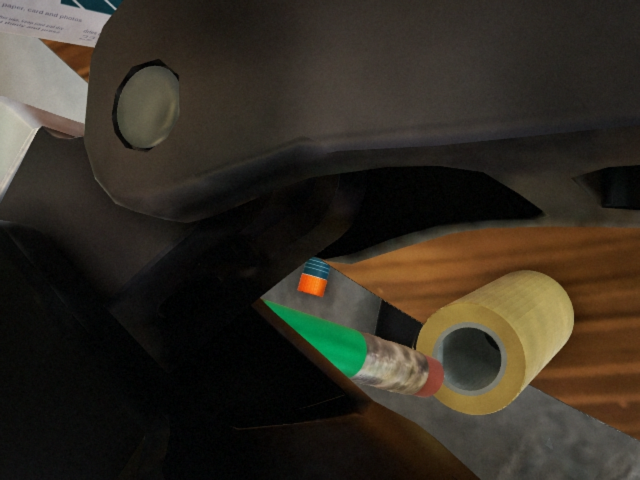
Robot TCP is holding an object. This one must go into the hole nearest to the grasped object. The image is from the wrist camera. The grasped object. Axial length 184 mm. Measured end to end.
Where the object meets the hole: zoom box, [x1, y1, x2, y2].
[300, 240, 540, 480]
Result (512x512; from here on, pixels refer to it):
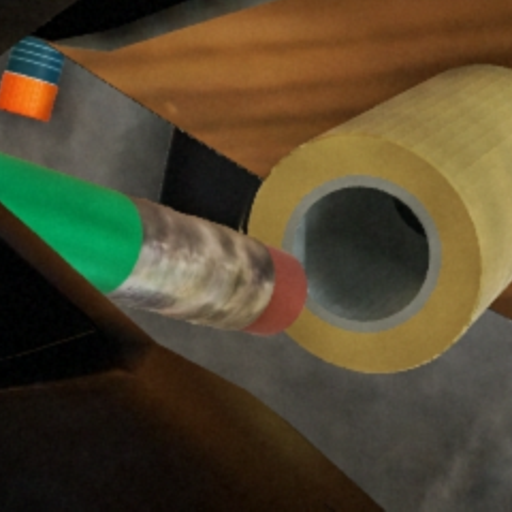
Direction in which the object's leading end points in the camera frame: [0.68, 0.28, 0.67]
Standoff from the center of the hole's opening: 23 mm

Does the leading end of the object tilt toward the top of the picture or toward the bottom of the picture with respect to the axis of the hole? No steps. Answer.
Down
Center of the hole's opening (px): (360, 254)
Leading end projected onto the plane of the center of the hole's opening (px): (350, 239)
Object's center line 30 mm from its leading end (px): (63, 235)

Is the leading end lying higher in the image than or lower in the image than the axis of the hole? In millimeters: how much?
Higher, 2 mm

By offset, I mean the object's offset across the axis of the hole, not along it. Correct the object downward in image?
Yes
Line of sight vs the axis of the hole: 23°

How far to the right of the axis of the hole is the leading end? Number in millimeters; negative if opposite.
-1

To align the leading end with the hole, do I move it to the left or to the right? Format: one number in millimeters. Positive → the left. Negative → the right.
-1
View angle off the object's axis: 37°
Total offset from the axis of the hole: 2 mm
